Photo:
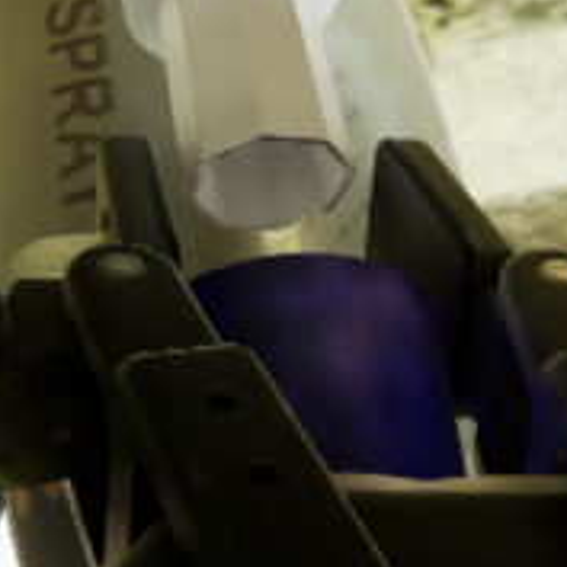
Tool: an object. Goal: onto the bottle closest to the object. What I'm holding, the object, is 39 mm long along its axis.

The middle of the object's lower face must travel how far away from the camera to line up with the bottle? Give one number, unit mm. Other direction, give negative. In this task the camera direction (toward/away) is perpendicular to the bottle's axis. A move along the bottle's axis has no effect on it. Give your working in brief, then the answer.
Leading end at (289, 322), bottle at (270, 185)
Gap along the axis ≈ 20.6 mm
Pushed straight on, it lands at (262, 188)
Its miss has a component of 1.8 px away from the camera
Scale that way ≈ 4.03 px/mm
Offset = 1.8 / 4.03 = 0.4 mm
So: -0.4
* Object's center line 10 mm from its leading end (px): (299, 397)
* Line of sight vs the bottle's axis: 56°
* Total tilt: 3°
